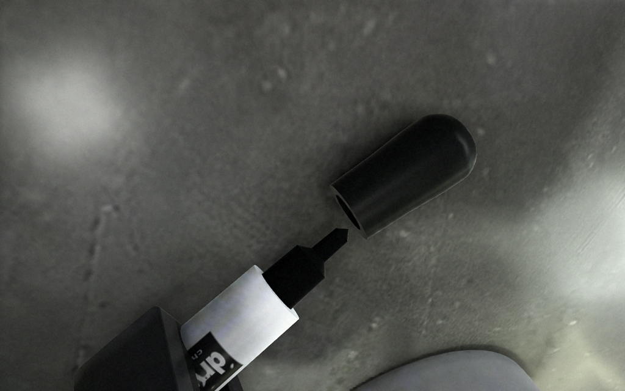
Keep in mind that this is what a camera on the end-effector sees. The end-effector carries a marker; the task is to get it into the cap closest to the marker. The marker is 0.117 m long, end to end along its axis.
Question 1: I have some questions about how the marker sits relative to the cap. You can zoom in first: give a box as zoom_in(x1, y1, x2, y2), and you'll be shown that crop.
zoom_in(240, 110, 490, 360)
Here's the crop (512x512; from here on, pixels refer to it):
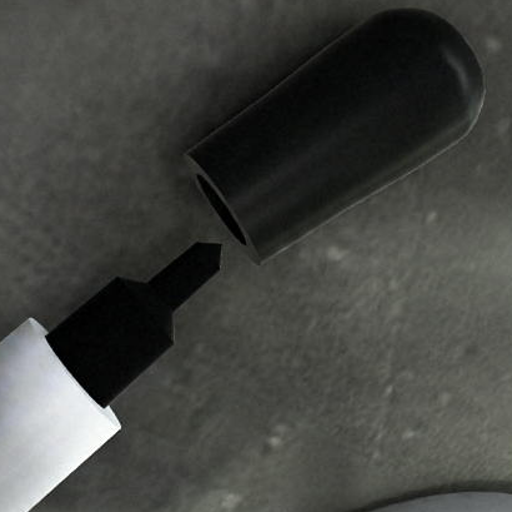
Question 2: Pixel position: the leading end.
[222, 243]
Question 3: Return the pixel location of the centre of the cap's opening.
[221, 209]
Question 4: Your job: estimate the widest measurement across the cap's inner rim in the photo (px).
86
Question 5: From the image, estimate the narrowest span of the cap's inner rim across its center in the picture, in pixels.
11
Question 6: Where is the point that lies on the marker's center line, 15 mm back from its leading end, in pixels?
[117, 334]
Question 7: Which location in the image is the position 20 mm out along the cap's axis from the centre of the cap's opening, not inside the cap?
[84, 302]
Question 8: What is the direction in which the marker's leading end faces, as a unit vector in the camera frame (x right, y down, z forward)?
[0.76, -0.64, 0.12]
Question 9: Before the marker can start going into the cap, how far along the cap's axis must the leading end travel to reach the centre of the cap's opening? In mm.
3.4 mm
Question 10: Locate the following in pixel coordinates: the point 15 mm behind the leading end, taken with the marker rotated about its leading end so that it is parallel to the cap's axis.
[108, 321]
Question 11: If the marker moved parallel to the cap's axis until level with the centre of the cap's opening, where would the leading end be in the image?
[247, 226]
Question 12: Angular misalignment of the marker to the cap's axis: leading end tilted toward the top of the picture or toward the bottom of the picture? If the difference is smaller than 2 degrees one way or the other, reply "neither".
up
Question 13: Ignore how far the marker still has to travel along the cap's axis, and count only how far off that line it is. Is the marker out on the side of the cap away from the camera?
No
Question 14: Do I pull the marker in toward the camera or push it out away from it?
Push it out away from the camera, 10.0 mm.
